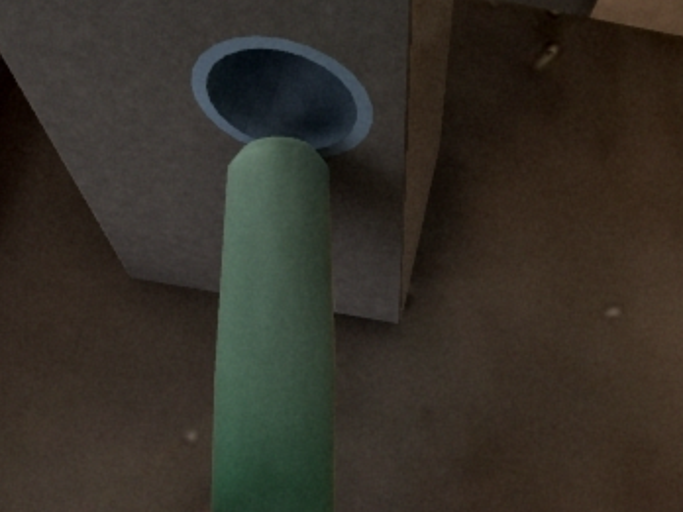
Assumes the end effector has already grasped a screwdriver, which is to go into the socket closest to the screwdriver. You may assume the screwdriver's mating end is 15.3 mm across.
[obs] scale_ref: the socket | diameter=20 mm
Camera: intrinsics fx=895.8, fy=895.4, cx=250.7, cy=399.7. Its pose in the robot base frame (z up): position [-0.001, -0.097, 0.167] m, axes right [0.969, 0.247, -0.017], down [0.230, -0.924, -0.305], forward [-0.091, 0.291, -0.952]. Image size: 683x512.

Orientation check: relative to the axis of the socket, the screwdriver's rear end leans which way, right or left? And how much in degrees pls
13.7° right
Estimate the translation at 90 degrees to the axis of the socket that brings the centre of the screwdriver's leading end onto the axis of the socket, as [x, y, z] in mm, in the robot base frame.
[0.0, 0.0, 8.8]
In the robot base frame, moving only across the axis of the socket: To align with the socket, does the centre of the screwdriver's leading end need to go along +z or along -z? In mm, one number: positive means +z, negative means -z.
+8.8
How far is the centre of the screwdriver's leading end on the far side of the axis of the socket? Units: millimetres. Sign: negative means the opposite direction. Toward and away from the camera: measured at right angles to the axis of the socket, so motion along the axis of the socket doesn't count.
+8.7
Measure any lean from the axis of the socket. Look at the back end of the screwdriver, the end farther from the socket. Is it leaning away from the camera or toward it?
Away
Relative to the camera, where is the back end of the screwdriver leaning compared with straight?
Away from the camera
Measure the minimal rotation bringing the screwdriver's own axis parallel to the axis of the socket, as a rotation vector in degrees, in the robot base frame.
[-7, 0, -13]
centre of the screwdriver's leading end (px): (278, 147)
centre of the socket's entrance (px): (281, 102)
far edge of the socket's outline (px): (269, 144)
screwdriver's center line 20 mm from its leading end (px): (276, 285)
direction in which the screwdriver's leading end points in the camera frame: [0.02, -0.98, 0.18]
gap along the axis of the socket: 0.9 mm
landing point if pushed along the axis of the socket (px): (280, 142)
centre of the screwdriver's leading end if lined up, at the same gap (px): (279, 108)
